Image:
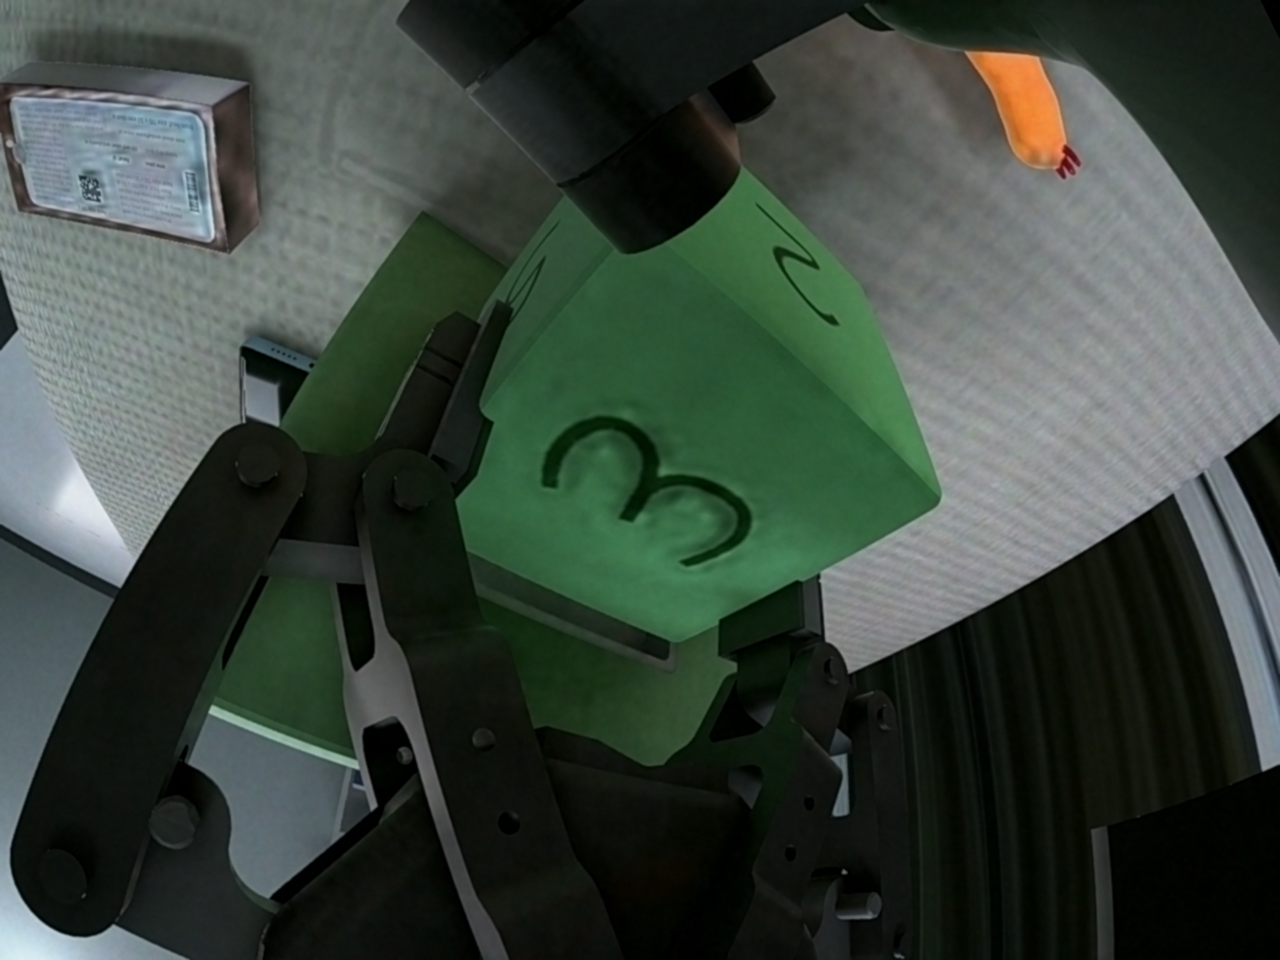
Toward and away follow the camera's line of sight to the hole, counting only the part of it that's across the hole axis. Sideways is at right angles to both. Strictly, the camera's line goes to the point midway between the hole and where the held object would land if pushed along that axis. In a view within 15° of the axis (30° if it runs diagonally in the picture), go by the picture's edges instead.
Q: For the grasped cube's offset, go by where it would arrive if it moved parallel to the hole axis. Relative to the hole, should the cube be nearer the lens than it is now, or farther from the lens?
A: Farther
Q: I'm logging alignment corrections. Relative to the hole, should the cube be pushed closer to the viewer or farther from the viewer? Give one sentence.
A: It should be pushed farther from the viewer.
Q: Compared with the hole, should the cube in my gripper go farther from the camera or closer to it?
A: It should go farther from the camera.
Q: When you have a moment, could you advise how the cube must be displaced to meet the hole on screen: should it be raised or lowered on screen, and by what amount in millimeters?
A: Lowered, 6.3 mm
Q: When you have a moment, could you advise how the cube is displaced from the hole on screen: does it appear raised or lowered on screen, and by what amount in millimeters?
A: Raised, 6.3 mm
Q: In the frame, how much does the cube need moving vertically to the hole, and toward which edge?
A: 6.3 mm, toward the bottom edge
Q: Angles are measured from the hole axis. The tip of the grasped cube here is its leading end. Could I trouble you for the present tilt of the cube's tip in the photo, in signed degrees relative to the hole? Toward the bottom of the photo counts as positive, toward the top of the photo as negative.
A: +3°
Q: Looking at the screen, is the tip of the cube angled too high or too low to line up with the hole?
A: Too low
